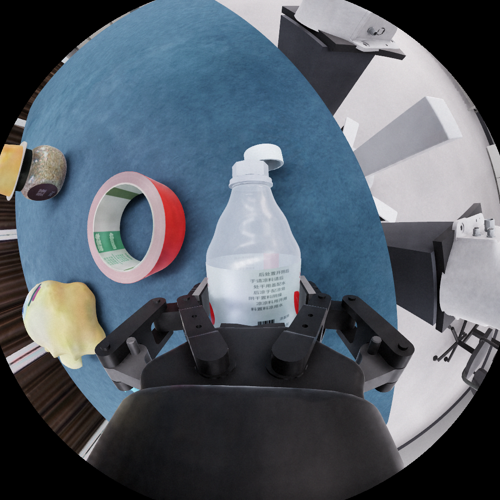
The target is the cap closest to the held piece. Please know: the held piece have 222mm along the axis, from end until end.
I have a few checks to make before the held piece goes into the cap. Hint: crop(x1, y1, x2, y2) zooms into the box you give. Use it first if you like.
crop(150, 100, 320, 270)
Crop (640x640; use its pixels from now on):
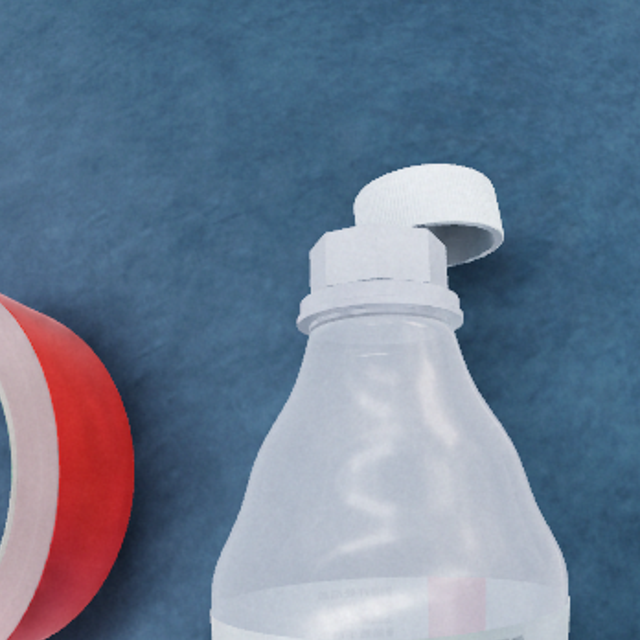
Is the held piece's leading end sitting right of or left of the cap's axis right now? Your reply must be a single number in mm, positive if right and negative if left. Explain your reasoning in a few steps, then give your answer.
Leading end at (377, 247), cap at (432, 248)
Gap along the axis ≈ 3.6 mm
Pushed straight in, it lands at (375, 230)
Its miss has a component of 53.5 px left
Scale that way ≈ 4.82 px/mm
Offset = 53.5 / 4.82 = 11.1 mm
So: -11.1
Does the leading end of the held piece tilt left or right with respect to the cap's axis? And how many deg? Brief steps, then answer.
Leading end at (377, 247)
50 mm back along its center line: (385, 499)
If it were straight, that would be at (412, 497)
The difference has a component of 27.0 px left
At about 5.25 px/mm, that's 27.0 / 5.25 = 5.1 mm
Its back end leans asin(5.1 / 50) = 6° that way, so its leading end points right
So: 6° right
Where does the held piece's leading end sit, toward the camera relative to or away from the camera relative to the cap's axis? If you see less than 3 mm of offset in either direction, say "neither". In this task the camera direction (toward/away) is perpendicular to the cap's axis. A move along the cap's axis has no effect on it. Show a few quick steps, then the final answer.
Leading end at (377, 247), cap at (432, 248)
Gap along the axis ≈ 3.6 mm
Pushed straight in, it lands at (375, 230)
Its miss has a component of 25.3 px toward the camera
Scale that way ≈ 1.61 px/mm
Offset = 25.3 / 1.61 = 15.7 mm
So: Toward
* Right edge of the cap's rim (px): (495, 240)
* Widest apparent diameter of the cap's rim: 126 px
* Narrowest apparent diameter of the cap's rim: 41 px
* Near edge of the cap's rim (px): (431, 225)
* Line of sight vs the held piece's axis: 70°
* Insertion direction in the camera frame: [-0.13, -0.99, -0.10]
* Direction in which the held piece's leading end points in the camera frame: [-0.03, -0.99, -0.11]
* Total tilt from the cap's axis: 6°
